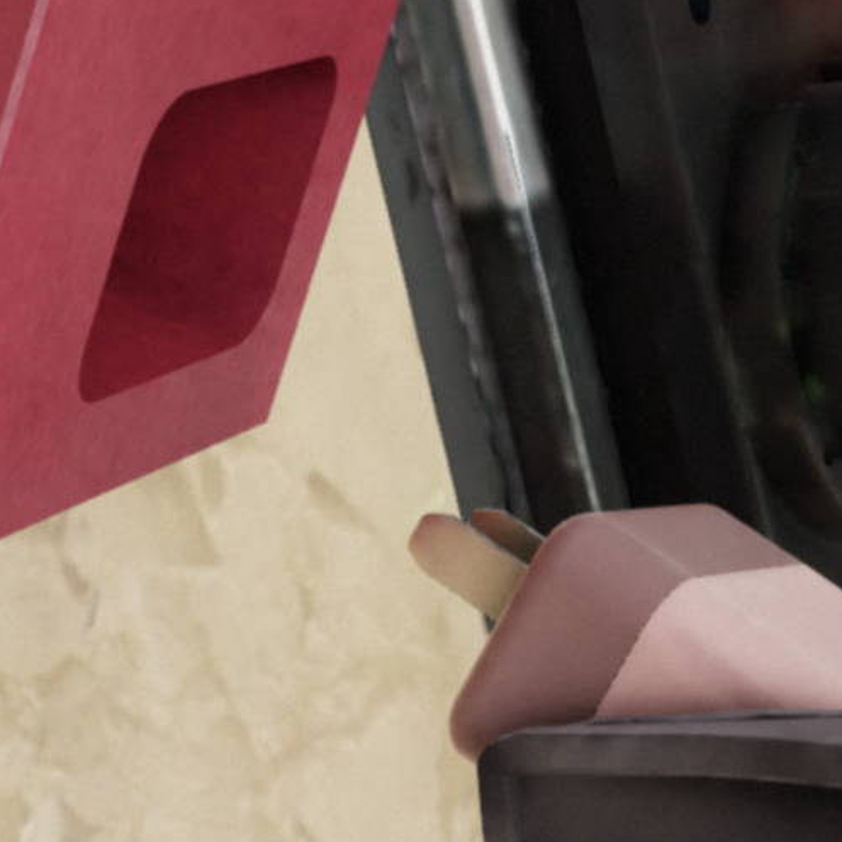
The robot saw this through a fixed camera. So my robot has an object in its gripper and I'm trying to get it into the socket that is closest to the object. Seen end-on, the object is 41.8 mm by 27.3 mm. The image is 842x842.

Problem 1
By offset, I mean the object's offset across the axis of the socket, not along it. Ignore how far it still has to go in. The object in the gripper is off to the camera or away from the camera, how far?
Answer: Away from the camera, 26 mm.

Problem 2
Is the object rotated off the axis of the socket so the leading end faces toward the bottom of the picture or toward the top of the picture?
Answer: up

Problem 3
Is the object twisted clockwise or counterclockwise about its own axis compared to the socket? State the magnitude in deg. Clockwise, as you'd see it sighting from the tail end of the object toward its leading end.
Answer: clockwise, 7°

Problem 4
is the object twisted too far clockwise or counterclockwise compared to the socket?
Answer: clockwise

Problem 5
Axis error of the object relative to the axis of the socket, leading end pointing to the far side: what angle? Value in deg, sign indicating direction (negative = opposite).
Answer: 5

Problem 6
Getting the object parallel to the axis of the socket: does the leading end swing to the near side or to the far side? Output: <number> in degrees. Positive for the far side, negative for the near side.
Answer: -5

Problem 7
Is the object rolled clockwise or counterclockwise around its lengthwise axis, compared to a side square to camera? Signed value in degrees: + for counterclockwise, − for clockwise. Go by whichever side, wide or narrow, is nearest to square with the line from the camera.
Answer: 15

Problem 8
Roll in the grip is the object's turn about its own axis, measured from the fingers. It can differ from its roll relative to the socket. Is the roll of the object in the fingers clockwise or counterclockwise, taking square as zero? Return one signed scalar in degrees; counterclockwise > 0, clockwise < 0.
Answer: -12
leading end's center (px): (443, 526)
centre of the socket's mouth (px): (212, 224)
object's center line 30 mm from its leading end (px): (683, 690)
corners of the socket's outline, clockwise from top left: (160, 97), (350, 49), (259, 337), (64, 414)
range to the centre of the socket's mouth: 43.9 cm
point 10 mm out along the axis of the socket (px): (304, 262)
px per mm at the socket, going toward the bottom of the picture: 10.4
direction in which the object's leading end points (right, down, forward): [-0.78, -0.51, 0.37]

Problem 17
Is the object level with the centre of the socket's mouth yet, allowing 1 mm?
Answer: no
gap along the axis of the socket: 26 mm
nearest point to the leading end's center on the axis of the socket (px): (450, 322)
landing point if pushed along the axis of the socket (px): (218, 429)
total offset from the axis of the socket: 32 mm
